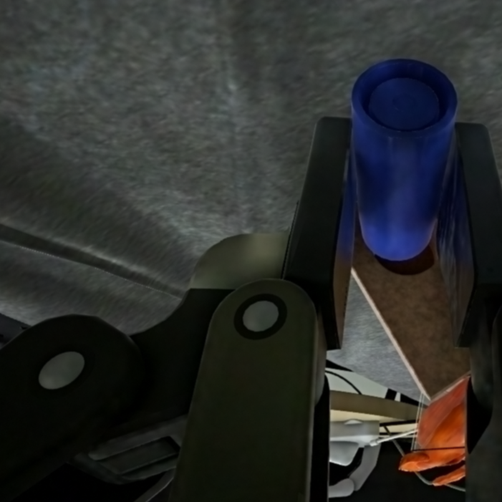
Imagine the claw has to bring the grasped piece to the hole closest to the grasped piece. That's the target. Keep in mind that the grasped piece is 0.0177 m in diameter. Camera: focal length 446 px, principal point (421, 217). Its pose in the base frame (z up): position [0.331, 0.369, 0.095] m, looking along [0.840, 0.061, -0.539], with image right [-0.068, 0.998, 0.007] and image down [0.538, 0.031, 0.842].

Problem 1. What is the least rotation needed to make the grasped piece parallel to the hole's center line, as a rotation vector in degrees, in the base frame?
[0, 10, 0]
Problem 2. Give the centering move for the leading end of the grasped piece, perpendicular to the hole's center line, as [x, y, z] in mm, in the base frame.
[0.0, 2.9, 0.0]
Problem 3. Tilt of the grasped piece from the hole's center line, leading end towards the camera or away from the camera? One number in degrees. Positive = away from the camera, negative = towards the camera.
-10.0
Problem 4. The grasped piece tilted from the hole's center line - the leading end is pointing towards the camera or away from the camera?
towards
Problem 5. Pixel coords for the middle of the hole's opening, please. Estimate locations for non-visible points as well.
(407, 238)
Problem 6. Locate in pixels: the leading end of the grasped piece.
(396, 229)
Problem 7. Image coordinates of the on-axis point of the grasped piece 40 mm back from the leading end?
(403, 121)
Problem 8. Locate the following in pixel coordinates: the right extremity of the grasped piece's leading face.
(431, 232)
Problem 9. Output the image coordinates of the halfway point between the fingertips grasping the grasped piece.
(398, 161)
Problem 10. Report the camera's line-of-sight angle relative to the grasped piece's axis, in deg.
26.5 degrees
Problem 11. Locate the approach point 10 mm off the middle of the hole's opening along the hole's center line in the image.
(408, 227)
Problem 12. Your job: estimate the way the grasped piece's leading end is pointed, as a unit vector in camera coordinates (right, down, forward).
[-0.08, 0.47, 0.88]
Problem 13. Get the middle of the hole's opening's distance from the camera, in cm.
11.7 cm
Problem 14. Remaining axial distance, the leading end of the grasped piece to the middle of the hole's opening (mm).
8 mm
